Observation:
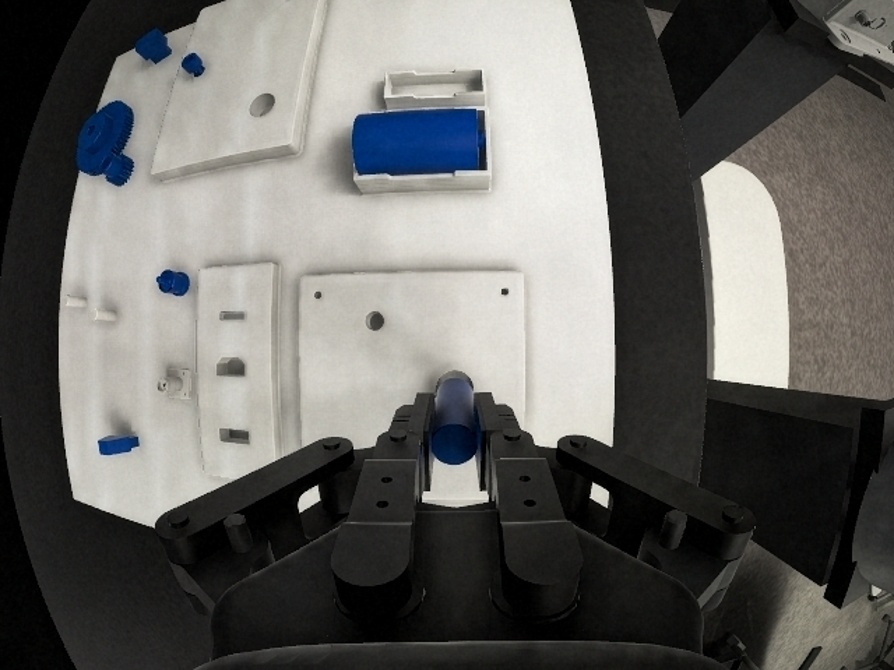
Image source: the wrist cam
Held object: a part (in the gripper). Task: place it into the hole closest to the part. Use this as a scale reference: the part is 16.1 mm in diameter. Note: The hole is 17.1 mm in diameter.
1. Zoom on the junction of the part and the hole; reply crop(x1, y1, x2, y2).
crop(390, 340, 530, 480)
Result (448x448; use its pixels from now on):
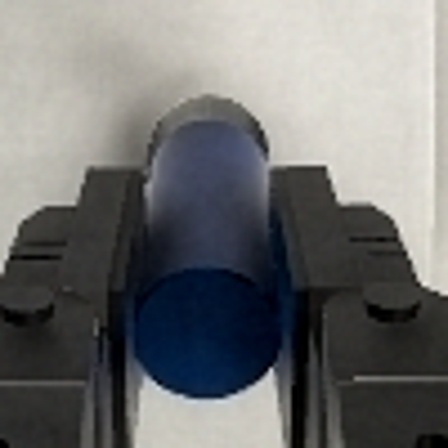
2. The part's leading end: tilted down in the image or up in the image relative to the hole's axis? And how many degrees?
up, 14.0°
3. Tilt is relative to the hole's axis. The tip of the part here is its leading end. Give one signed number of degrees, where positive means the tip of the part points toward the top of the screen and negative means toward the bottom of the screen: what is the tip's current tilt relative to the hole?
14.0
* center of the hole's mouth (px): [208, 155]
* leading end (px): [208, 172]
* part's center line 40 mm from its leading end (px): [206, 298]
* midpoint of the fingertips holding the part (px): [207, 265]
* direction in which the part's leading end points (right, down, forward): [0.02, -0.21, 0.98]
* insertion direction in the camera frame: [0.04, 0.03, 1.00]
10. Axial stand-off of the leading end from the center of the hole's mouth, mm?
Can't tell exactly when looking along the axis: about 0 to 10 mm. A side view would settle it.
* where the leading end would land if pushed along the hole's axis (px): [209, 168]
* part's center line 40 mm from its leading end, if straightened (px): [199, 215]
